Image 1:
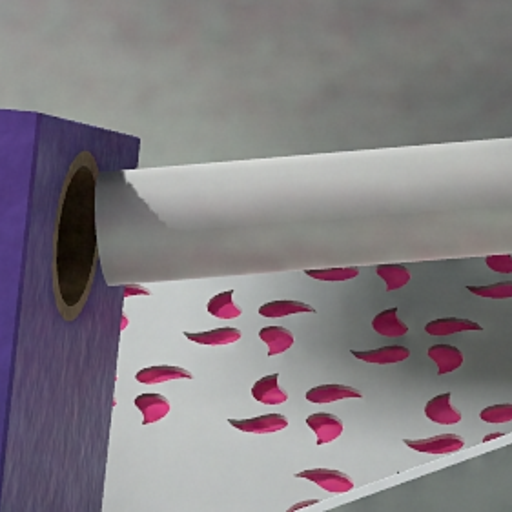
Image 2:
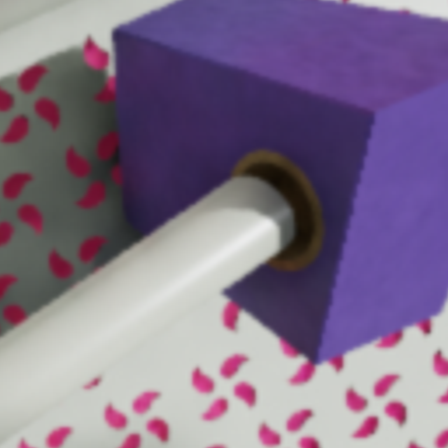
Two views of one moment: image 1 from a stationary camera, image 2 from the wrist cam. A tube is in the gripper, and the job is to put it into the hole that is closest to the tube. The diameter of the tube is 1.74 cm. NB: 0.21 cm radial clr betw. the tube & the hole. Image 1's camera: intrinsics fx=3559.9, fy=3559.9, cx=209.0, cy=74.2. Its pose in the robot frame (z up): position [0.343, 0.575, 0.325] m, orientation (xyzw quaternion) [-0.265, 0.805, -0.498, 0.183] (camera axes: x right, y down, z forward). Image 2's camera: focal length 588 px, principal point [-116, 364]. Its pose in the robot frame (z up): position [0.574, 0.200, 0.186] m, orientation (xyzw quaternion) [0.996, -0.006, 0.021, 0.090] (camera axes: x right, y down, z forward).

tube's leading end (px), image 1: [105, 228]
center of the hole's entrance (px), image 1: [77, 236]
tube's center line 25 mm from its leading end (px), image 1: [266, 215]
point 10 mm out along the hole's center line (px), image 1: [139, 242]
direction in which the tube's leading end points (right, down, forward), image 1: [-0.99, 0.09, 0.13]
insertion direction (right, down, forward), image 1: [-0.97, -0.09, 0.24]
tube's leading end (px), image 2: [255, 214]
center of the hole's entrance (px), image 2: [271, 212]
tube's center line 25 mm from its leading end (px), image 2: [156, 282]
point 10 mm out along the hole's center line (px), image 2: [226, 231]
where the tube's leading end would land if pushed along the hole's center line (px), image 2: [278, 204]
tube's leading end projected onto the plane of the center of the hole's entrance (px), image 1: [73, 225]
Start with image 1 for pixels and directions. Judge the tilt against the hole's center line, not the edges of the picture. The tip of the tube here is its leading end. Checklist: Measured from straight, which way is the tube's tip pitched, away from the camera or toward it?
The tip is pitched 6° toward the camera.
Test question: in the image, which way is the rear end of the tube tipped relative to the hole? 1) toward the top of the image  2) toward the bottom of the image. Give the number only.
1
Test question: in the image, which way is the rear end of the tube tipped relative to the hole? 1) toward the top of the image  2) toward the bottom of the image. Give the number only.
1
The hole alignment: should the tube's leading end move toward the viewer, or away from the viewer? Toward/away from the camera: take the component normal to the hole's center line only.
away
